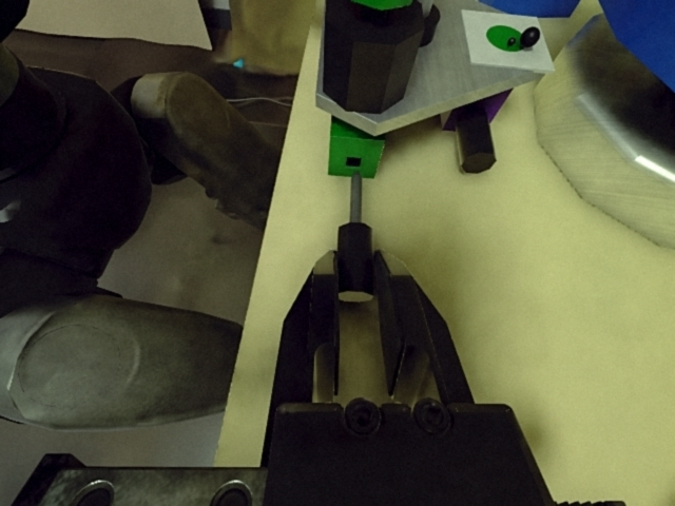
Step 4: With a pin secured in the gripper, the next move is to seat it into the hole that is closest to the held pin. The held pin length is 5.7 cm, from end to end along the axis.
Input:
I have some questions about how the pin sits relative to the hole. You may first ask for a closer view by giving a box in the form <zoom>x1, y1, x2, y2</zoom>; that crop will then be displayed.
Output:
<zoom>280, 140, 390, 250</zoom>
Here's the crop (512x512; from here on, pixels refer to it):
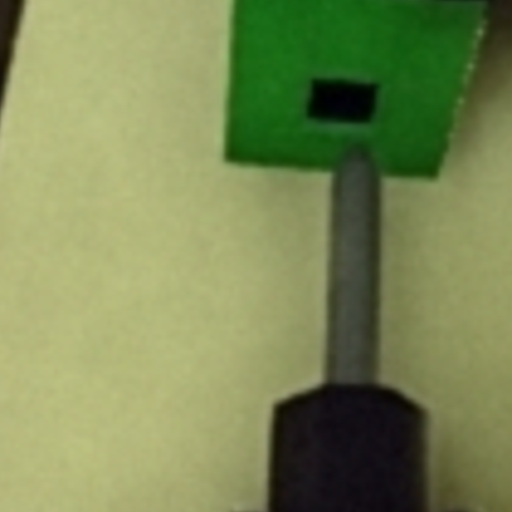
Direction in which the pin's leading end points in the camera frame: [0.05, -0.92, 0.40]
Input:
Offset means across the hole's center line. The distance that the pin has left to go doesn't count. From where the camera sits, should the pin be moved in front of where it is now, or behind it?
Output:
in front
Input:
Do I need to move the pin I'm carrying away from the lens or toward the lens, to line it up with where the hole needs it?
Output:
I need to move it toward the lens.
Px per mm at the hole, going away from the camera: 7.1
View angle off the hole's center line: 50°
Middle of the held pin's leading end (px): (357, 147)
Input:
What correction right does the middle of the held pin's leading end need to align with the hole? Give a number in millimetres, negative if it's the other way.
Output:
-2
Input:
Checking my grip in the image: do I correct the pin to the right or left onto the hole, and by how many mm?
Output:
Left, 2 mm
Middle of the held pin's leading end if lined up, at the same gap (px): (341, 129)
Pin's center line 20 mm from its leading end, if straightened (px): (350, 328)
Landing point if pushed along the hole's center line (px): (358, 124)
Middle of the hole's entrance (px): (342, 106)
